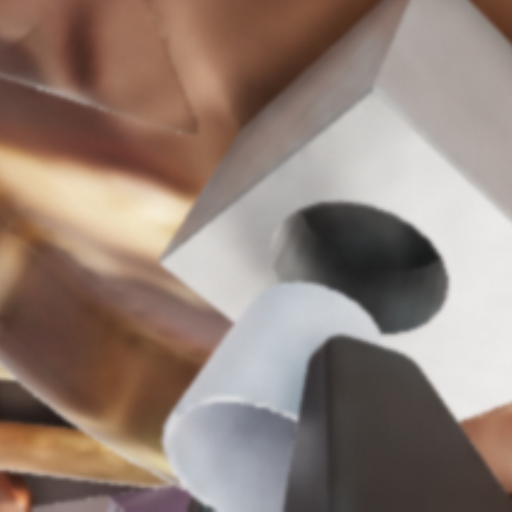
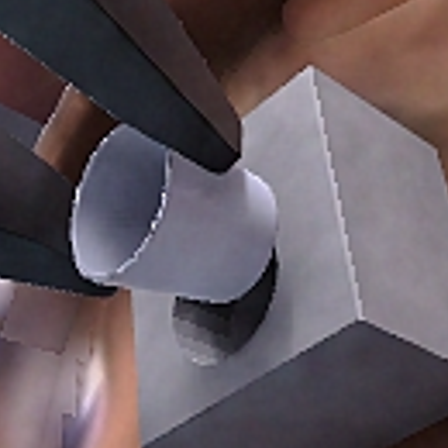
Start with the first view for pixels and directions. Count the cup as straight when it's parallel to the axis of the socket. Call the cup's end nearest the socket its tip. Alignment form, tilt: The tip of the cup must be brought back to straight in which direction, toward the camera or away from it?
The tip must be brought back 5° toward the camera.
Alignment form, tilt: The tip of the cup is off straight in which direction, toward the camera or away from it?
The tip is off straight by 5° away from the camera.
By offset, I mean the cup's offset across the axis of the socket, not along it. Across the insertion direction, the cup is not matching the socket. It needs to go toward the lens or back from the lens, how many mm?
Toward the lens, 8.1 mm.
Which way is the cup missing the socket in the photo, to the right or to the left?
It's missing it to the left.
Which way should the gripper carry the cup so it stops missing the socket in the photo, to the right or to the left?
It should carry it to the right.
